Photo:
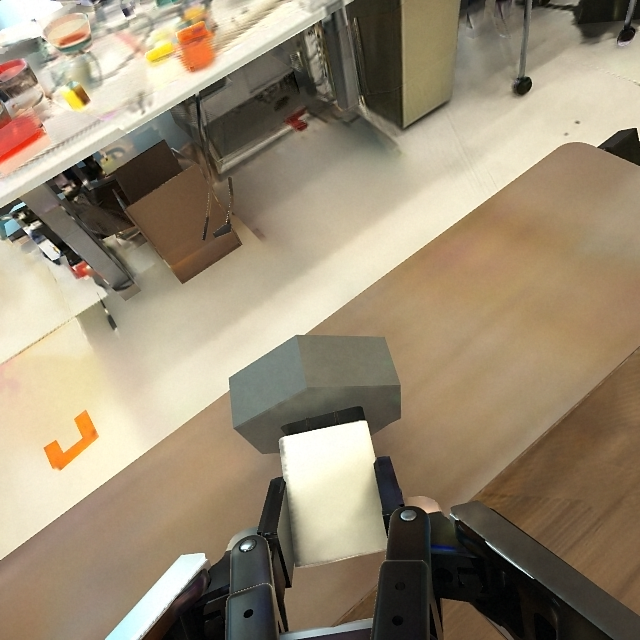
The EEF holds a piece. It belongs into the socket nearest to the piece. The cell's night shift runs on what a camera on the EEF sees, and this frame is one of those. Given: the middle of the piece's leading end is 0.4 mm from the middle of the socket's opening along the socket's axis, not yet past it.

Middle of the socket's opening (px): (324, 423)
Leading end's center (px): (321, 415)
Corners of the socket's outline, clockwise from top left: (278, 426), (362, 404), (366, 421), (290, 441)
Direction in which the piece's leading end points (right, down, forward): [-0.18, -0.84, 0.51]
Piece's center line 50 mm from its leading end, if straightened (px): (347, 537)
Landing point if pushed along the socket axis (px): (321, 414)
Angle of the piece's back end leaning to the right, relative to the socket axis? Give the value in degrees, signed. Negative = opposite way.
-1
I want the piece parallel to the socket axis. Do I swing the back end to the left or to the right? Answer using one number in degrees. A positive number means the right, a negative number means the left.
+1
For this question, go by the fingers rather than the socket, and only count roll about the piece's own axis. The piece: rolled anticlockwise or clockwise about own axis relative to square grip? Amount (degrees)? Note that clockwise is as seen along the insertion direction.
Clockwise, 2°
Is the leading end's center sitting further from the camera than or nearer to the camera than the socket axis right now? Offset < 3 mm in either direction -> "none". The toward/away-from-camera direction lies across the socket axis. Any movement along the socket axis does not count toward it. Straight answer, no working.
Nearer
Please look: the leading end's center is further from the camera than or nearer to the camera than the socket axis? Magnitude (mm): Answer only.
Nearer, 12.4 mm
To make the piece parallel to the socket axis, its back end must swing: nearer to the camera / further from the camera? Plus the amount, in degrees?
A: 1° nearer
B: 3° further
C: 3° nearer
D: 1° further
C
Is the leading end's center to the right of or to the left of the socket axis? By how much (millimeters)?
Left, 0.5 mm
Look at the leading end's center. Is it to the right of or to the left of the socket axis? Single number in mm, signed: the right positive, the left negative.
-0.5
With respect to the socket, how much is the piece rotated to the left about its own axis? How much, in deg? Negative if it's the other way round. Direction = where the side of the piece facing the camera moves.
-2
